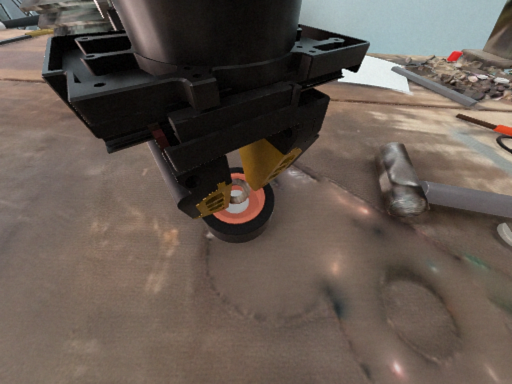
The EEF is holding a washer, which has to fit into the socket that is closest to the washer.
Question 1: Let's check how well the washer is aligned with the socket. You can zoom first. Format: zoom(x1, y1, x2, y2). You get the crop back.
zoom(190, 160, 290, 260)
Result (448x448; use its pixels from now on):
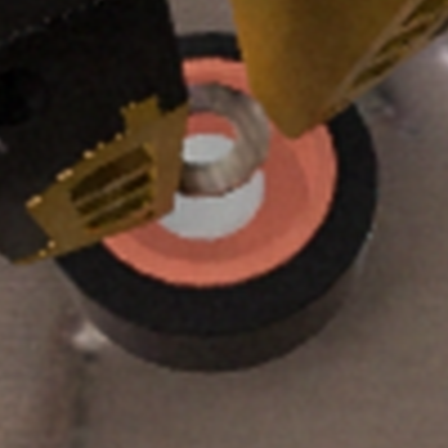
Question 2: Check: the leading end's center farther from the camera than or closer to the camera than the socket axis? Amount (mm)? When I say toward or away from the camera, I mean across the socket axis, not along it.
Farther, 1.9 mm
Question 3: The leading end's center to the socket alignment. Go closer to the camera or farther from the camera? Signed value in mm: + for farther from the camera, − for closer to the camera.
-1.9
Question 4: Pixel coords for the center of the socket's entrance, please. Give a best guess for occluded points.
[207, 159]
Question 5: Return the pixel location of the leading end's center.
[204, 140]
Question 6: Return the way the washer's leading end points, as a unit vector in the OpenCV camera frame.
[-0.03, 0.57, 0.82]
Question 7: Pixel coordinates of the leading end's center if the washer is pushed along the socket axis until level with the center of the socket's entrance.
[205, 151]
